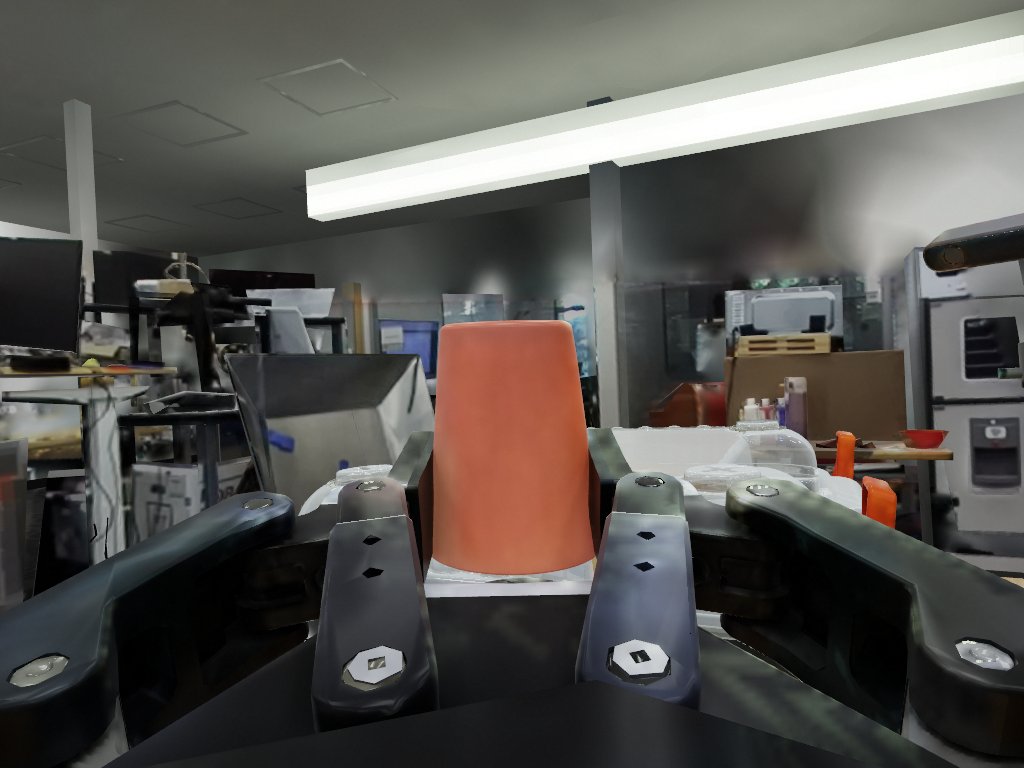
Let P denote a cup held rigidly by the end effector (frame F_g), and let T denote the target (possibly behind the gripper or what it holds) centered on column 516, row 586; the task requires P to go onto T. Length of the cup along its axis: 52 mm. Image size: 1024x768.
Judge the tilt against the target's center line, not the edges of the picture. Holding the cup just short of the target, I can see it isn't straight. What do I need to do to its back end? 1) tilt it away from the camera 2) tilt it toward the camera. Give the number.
1
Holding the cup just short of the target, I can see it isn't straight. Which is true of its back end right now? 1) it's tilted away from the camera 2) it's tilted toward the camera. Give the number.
2
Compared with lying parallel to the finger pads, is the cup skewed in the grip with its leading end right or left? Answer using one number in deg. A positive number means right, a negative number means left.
1
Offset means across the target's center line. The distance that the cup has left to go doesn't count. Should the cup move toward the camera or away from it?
away
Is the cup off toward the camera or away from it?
toward
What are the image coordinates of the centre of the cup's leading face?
[514, 546]
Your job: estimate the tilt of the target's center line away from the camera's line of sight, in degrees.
72°
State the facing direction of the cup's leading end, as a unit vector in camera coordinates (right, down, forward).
[0.04, 1.00, 0.07]
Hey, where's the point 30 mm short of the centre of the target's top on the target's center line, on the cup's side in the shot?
[511, 461]
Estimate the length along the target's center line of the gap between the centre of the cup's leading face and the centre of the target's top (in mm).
10.2 mm
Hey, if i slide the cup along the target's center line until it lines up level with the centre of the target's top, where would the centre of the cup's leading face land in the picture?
[516, 590]
